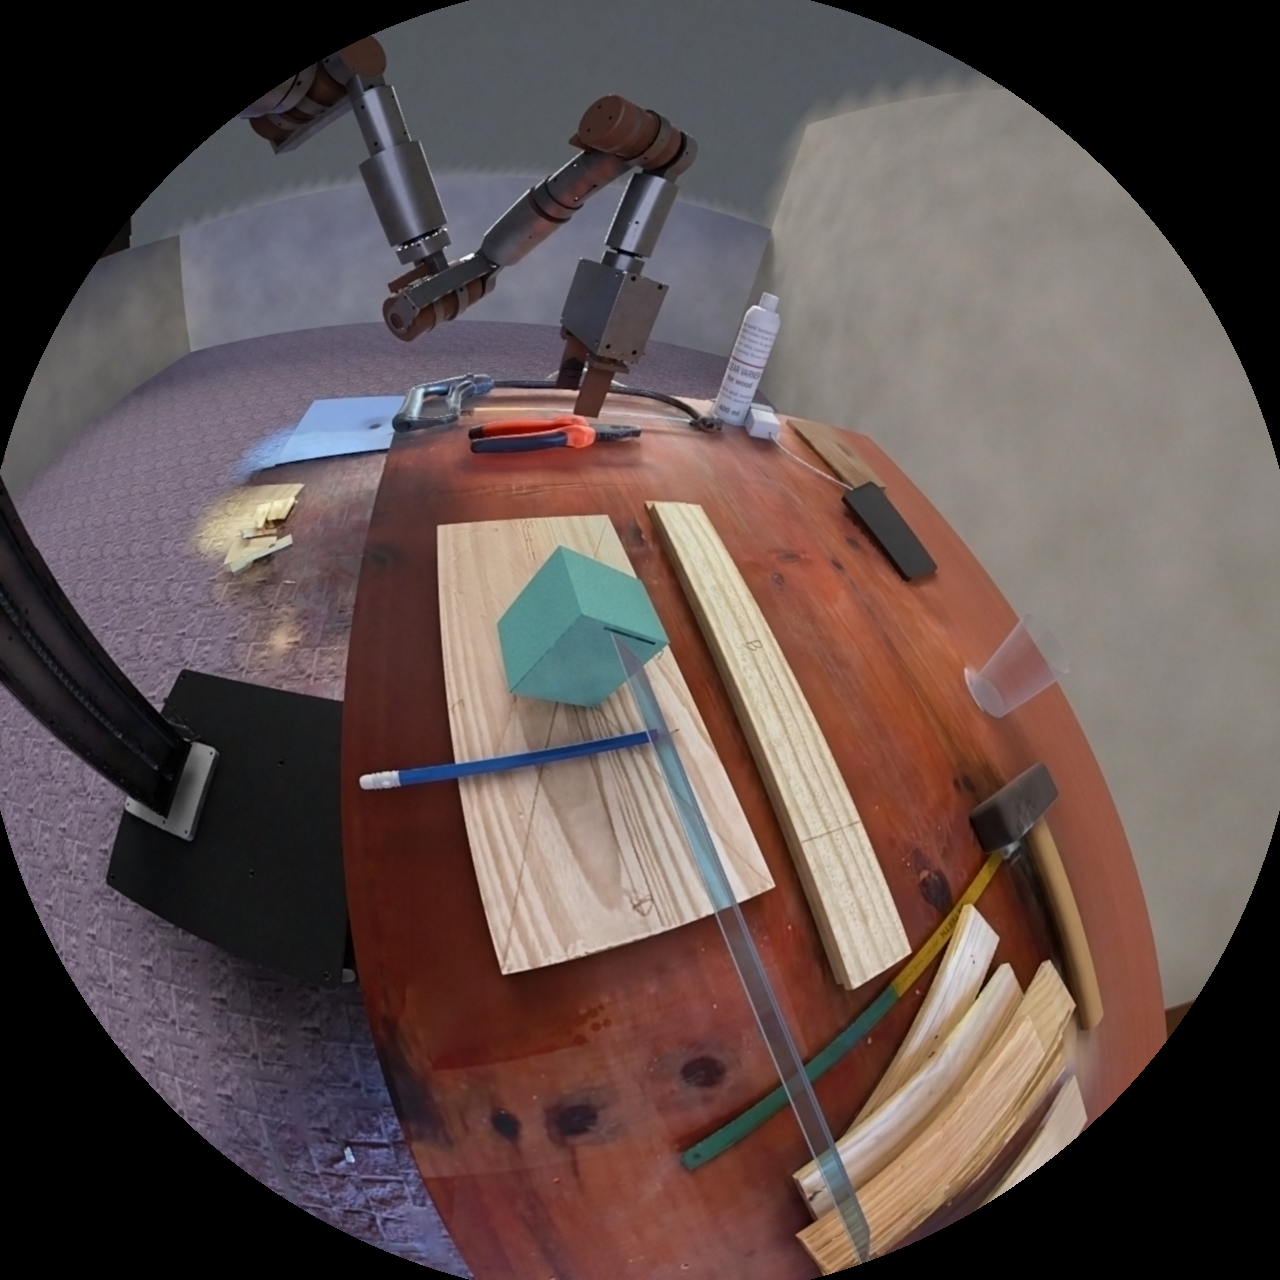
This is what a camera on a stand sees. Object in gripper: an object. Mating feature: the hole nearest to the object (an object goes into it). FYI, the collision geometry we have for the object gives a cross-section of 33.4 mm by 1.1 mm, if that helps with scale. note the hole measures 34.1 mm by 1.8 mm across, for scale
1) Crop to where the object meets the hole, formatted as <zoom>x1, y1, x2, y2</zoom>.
<zoom>450, 620, 780, 950</zoom>
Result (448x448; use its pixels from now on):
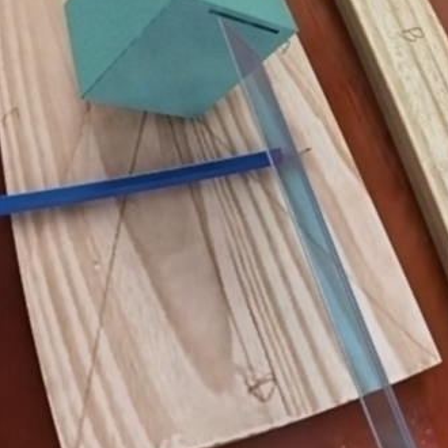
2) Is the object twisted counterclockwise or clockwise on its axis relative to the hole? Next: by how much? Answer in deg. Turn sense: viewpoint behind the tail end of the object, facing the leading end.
22 degrees clockwise
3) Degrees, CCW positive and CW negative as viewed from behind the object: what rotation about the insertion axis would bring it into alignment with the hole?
22°
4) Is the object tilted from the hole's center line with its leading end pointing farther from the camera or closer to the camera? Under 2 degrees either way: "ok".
ok
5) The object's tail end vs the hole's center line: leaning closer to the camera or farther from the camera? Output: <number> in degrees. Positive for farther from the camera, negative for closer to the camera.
0
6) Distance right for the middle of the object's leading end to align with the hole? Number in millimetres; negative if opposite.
3.9
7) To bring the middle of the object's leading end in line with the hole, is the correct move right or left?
right
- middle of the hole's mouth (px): (245, 22)
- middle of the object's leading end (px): (240, 38)
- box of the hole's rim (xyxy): [207, 8, 280, 34]
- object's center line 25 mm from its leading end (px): (263, 99)
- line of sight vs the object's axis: 56 degrees
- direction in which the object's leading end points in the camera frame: [-0.31, -0.77, 0.56]
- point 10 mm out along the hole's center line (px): (255, 45)
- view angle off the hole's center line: 55 degrees
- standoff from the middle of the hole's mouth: 3.8 mm
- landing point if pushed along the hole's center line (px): (236, 29)
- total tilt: 1 degree
